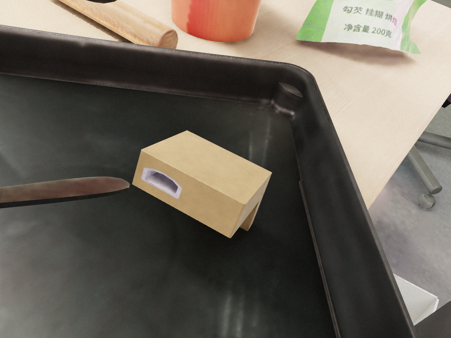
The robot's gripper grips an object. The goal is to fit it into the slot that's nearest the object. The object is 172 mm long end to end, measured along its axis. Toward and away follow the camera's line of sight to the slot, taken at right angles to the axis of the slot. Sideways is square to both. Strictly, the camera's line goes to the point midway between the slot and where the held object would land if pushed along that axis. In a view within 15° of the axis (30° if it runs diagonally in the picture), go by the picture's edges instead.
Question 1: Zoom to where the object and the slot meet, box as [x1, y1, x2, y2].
[40, 100, 200, 260]
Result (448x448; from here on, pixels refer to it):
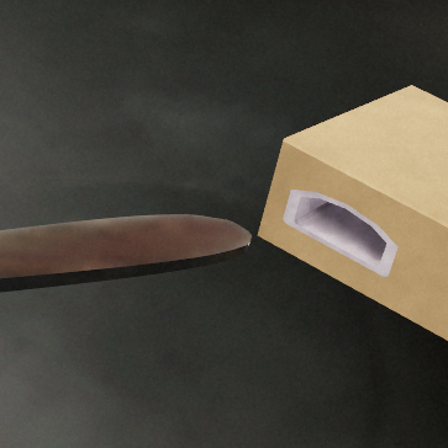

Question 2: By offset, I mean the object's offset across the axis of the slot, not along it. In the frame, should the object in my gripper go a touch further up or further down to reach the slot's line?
down

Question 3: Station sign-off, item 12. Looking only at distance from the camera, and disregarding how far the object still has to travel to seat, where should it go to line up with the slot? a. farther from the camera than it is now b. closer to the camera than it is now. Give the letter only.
b

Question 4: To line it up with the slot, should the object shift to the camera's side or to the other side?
the camera's side

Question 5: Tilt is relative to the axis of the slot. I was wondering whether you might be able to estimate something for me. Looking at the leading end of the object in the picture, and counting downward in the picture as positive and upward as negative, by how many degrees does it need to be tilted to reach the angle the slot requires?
-11°

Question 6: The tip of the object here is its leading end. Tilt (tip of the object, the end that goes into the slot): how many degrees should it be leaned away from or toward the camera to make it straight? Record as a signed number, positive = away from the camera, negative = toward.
-14°

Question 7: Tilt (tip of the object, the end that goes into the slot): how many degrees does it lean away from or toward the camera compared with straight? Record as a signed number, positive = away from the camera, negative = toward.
14°
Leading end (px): (236, 231)
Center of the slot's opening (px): (340, 227)
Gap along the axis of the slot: 10 mm
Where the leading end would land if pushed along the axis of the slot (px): (279, 208)
